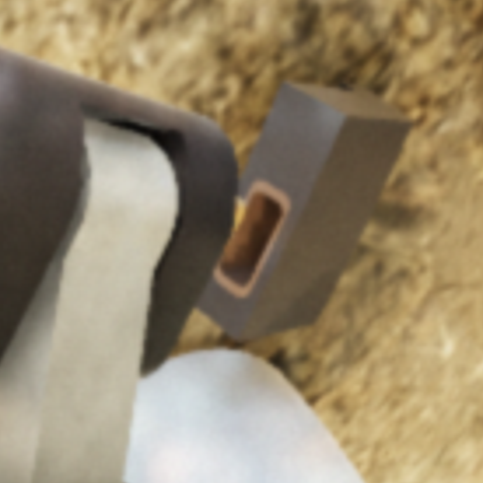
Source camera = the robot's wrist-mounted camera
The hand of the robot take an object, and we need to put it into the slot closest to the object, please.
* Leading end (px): (224, 231)
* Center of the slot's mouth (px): (250, 239)
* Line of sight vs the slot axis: 36°
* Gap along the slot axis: 9.9 mm
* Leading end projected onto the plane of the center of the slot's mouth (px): (243, 230)

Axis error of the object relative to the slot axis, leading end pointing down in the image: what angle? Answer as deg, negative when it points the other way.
1

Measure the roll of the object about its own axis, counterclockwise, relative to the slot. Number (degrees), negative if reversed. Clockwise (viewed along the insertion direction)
0

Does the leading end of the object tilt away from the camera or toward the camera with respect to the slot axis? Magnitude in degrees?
Away, 6°

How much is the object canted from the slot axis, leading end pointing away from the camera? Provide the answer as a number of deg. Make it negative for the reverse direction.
6

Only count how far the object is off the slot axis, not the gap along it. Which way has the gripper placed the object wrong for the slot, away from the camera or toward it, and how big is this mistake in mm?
Away from the camera, 2.6 mm.

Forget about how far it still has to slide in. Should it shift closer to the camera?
Yes
